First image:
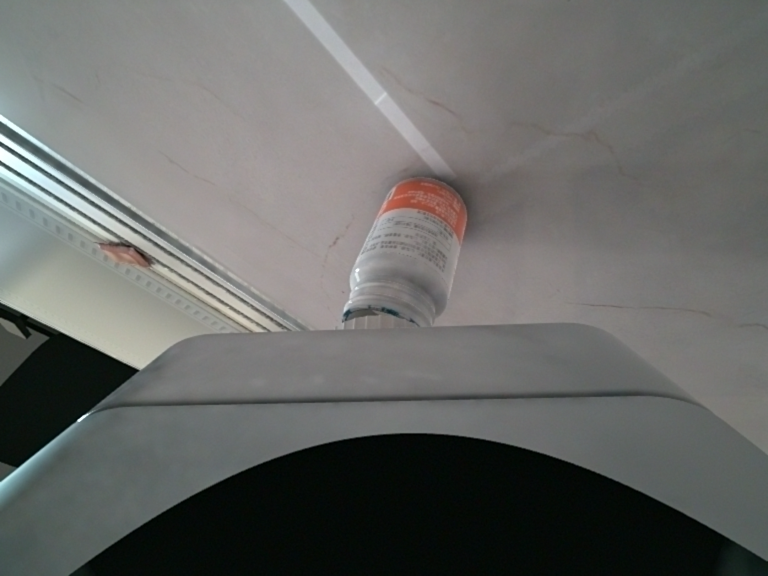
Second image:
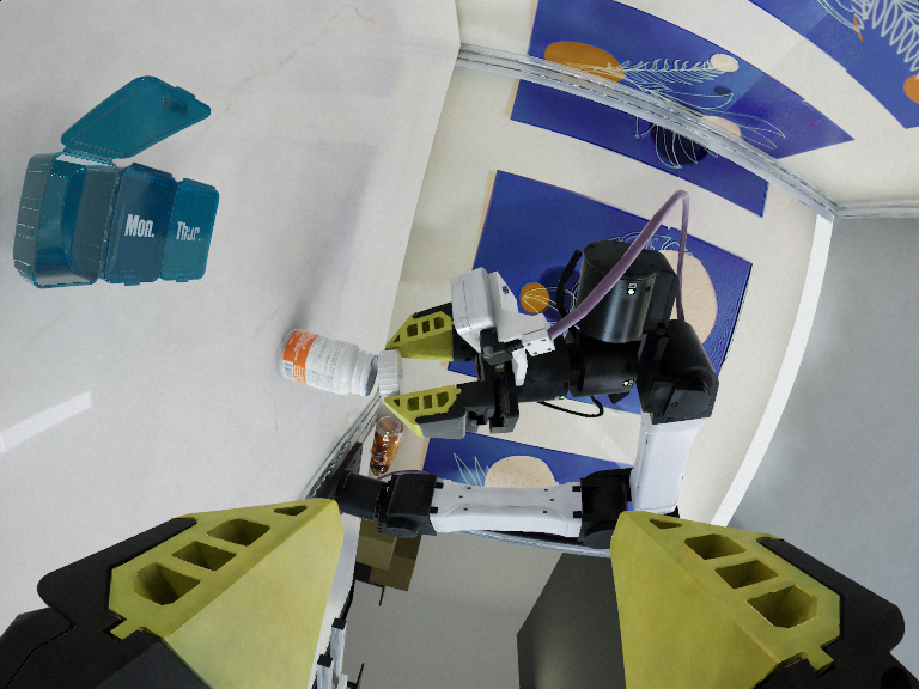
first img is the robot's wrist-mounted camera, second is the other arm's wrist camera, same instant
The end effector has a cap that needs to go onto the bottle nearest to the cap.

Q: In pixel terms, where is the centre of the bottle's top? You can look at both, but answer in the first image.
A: [383, 333]
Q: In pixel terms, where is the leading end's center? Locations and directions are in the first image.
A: [378, 350]
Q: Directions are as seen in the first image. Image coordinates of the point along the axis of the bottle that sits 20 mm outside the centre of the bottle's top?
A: [367, 379]
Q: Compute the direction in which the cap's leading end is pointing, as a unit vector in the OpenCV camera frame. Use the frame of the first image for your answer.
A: [0.01, -0.71, 0.70]
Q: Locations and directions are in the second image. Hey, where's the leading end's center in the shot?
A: [382, 376]
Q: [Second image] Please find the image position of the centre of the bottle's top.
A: [372, 375]
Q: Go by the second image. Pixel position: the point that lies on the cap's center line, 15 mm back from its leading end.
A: [400, 375]
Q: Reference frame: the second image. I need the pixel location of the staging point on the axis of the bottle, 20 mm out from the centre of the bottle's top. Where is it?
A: [396, 381]
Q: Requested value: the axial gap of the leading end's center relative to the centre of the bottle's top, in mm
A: 8 mm
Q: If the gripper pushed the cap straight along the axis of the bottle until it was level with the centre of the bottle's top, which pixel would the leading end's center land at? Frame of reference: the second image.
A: [372, 374]
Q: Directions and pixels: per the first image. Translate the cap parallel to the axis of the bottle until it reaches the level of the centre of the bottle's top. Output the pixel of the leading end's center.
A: [384, 332]
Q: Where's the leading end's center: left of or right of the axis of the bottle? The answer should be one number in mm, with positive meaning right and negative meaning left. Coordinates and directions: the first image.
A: 0
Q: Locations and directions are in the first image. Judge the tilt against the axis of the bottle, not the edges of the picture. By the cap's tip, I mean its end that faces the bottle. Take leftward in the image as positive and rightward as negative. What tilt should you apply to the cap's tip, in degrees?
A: -15°
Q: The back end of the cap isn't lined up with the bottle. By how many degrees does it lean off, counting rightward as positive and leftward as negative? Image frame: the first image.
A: +15°
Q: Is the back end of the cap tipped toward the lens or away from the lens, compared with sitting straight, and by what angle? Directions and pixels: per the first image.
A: Toward the lens, 11°
